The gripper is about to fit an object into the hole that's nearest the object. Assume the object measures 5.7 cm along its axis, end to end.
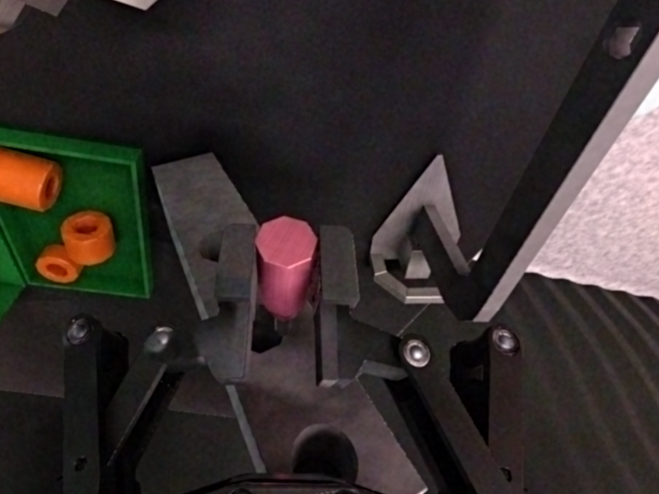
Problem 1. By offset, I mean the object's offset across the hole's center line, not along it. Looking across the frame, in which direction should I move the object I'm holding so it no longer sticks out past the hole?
To the left.

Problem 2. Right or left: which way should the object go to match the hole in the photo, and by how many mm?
Left, 8.3 mm

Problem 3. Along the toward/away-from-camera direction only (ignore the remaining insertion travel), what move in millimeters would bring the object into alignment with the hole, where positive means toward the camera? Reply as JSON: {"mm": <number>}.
{"mm": -3.1}

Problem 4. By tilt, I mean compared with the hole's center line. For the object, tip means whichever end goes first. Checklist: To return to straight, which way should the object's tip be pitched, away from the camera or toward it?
The tip should be pitched 9° toward the camera.

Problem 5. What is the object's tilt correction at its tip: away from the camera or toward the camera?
The tip needs 9° toward the camera.
